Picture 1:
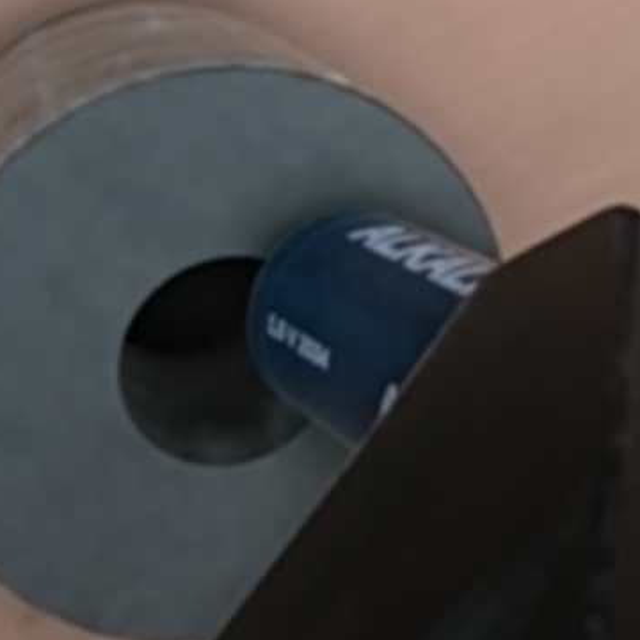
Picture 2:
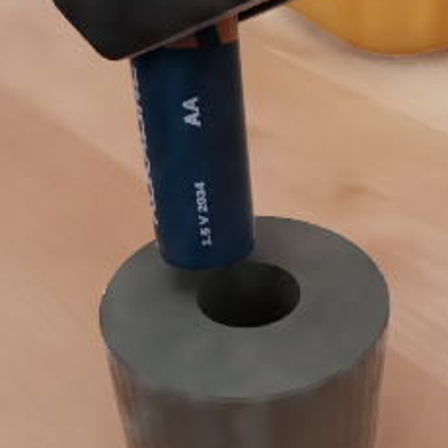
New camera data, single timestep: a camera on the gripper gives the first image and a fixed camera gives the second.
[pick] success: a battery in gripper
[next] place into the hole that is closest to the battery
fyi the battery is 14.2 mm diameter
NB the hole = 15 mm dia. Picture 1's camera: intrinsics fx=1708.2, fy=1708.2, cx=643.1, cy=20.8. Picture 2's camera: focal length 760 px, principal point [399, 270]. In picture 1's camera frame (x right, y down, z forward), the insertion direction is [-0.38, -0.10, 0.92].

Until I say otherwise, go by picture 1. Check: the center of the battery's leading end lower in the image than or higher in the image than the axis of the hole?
Higher

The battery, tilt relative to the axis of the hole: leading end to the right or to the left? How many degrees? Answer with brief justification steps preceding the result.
Leading end at [342, 307]
10 mm back along its center line: [408, 346]
If it were straight, that would be at [376, 348]
The difference has a component of 33.3 px to the right
At about 15.51 px/mm, that's 33.3 / 15.51 = 2.1 mm
Its tail end leans asin(2.1 / 10) = 12° that way, so its leading end points to the left
Answer: Left, 12°

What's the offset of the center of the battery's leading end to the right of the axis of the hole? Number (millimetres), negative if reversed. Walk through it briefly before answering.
Leading end at [342, 307], hole at [230, 361]
Gap along the axis ≈ 3.5 mm
Pushed straight in, it lands at [331, 294]
Its miss has a component of 103.6 px to the right
Scale that way ≈ 14.45 px/mm
Offset = 103.6 / 14.45 = 7.2 mm
Answer: 7.2
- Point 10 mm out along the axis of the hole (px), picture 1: [254, 406]
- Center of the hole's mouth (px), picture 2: [248, 293]
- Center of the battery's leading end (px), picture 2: [208, 251]
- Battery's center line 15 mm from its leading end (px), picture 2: [196, 152]
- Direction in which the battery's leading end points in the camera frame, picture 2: [0.00, 0.90, 0.44]
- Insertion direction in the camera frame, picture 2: [-0.08, 0.79, 0.61]
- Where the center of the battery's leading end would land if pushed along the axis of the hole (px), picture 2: [210, 269]

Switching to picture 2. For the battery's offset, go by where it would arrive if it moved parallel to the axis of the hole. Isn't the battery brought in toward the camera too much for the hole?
No

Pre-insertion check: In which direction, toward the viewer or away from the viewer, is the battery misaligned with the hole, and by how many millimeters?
Away from the viewer, 6.2 mm

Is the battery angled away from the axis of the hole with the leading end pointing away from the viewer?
No

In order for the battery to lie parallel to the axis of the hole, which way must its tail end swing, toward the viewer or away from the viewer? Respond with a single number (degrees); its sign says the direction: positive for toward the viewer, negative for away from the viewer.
12
